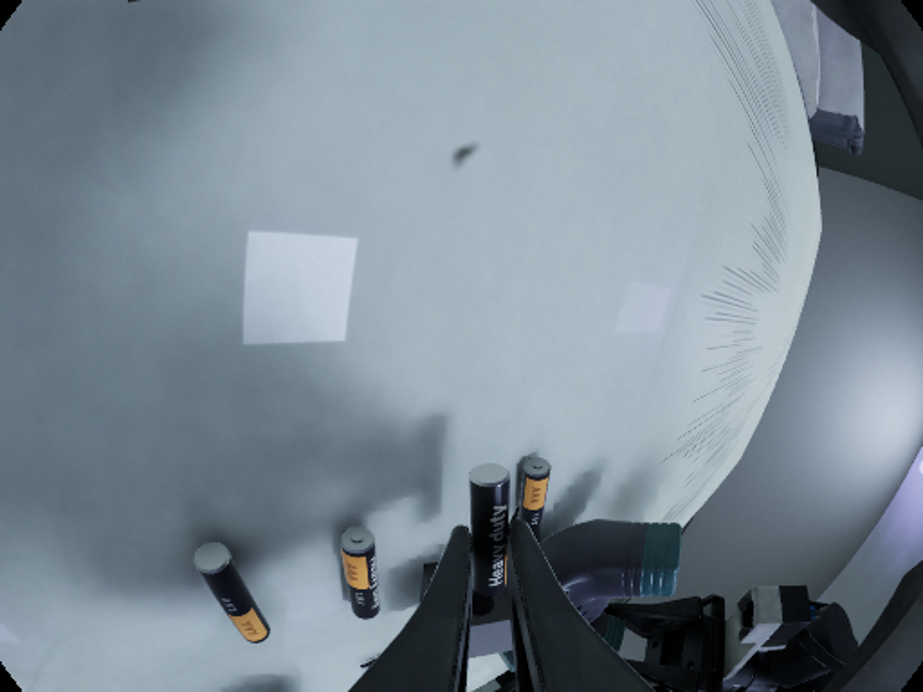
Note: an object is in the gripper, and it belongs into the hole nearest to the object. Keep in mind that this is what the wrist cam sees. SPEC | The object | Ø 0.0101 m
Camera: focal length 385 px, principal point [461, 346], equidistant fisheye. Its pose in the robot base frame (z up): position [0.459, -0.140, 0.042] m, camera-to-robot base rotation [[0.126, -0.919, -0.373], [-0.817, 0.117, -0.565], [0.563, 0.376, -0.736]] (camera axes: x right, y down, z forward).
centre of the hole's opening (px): [479, 602]
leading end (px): [489, 587]
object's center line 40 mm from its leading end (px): [489, 486]
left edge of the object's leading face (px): [473, 584]
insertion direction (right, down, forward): [-0.13, 0.92, 0.37]
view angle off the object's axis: 39°
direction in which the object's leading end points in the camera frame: [0.04, 0.97, 0.26]
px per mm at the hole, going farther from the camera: 2.3
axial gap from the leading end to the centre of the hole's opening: 19.4 mm
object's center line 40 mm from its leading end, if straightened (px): [518, 499]
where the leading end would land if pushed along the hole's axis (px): [479, 615]
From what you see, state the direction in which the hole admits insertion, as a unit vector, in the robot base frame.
[-1.00, 0.00, 0.00]
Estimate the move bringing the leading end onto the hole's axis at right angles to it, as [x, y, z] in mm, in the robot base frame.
[0.0, -3.1, -4.2]
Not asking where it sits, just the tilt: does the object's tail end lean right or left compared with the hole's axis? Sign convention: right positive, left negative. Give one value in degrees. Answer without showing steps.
-11
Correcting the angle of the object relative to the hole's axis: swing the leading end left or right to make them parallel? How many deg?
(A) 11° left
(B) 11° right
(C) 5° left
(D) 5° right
A
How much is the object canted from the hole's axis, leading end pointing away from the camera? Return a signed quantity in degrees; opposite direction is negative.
-4
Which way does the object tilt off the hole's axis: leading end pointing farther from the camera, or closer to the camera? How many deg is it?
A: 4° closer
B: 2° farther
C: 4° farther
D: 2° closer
A
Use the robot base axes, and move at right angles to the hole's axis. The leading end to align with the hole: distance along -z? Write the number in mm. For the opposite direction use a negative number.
+4.2
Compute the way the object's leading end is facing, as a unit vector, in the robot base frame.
[-0.98, -0.06, 0.20]
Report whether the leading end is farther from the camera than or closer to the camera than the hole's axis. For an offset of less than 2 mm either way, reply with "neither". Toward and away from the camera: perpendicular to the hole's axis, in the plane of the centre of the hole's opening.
closer
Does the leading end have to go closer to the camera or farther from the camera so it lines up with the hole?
farther
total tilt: 12°
